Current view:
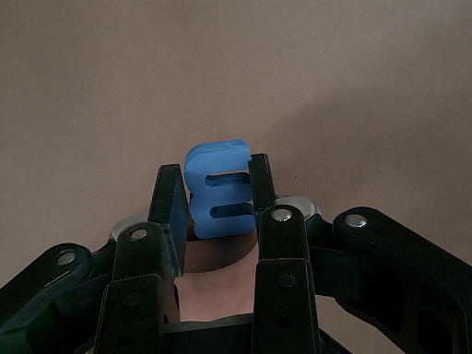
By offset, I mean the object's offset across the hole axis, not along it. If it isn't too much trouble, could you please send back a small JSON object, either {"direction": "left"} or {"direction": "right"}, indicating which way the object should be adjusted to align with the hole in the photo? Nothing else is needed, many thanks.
{"direction": "left"}
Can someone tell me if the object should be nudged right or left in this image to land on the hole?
It should be nudged left.
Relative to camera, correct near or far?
Far
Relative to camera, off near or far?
Near
